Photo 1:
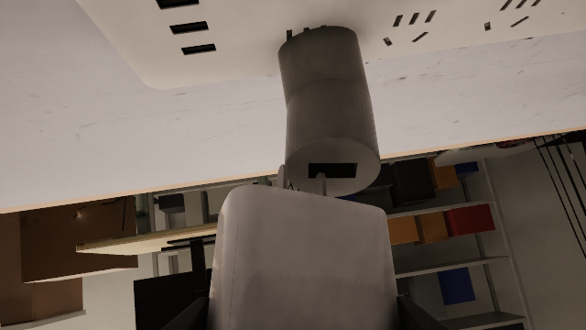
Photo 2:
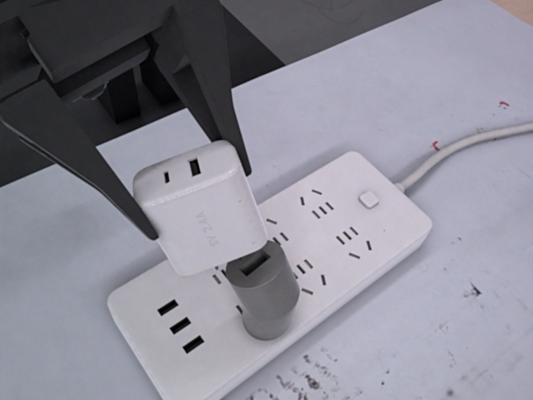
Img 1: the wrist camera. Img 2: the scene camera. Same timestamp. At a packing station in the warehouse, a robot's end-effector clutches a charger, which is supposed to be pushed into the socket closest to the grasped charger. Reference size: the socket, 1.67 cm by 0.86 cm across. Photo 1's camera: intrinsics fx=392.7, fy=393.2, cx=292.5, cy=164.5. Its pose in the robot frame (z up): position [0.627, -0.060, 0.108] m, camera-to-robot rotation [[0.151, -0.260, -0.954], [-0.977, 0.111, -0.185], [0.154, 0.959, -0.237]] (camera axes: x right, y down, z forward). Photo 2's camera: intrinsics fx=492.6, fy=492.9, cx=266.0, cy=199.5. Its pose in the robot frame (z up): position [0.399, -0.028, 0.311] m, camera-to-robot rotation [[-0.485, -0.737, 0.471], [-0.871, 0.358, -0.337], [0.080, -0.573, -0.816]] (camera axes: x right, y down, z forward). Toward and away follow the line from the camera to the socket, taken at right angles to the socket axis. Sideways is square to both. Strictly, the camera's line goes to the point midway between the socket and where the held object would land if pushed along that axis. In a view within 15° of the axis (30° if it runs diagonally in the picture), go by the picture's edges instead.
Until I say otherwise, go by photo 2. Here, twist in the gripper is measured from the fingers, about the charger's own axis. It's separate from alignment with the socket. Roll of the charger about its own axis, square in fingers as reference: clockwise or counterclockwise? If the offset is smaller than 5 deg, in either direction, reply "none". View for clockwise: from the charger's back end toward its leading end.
Clockwise
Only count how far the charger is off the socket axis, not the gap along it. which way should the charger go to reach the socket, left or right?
right
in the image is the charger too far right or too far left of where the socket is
too far left
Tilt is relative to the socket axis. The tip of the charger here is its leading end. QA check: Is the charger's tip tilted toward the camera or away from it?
The tip is tilted 4° away from the camera.
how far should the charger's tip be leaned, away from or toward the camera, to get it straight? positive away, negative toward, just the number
-4°
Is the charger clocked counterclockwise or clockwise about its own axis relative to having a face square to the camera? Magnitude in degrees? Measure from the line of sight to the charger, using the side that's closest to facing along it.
8 deg clockwise
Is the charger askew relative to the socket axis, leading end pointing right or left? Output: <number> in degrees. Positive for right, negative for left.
-2
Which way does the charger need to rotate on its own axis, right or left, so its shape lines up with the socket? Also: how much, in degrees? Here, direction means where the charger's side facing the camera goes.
23 deg right
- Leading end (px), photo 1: (301, 169)
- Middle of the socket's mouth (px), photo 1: (332, 170)
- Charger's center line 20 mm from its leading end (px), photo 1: (302, 226)
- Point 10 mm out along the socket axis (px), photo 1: (333, 194)
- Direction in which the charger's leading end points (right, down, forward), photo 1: [0.00, -0.83, 0.56]
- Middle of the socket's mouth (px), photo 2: (254, 262)
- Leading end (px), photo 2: (229, 263)
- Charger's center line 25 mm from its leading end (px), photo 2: (213, 232)
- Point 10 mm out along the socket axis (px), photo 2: (248, 250)
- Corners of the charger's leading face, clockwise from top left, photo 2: (215, 264), (240, 255), (243, 262), (217, 272)
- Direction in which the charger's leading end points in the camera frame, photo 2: [0.25, 0.69, 0.68]
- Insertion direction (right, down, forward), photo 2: [0.31, 0.72, 0.62]
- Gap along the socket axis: 4.6 mm
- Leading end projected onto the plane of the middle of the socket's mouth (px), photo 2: (232, 269)
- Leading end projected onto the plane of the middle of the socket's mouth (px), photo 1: (301, 158)
